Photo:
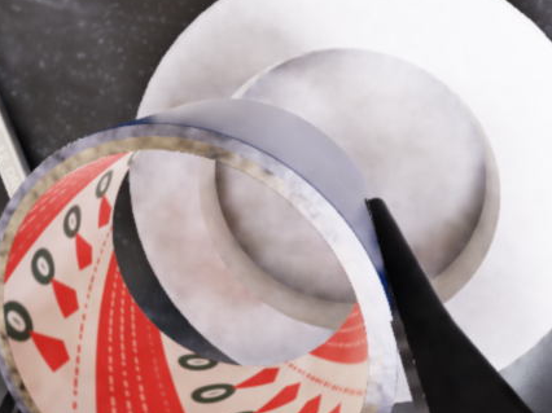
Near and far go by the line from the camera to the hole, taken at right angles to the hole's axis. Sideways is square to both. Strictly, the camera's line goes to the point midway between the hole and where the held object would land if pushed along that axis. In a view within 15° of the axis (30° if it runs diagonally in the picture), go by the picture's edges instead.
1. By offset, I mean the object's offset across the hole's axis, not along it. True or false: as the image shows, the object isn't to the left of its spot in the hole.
False

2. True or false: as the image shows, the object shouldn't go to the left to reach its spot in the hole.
True

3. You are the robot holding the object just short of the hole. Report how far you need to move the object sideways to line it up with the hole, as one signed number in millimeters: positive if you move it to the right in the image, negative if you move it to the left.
+20.9 mm

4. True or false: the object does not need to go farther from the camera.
True
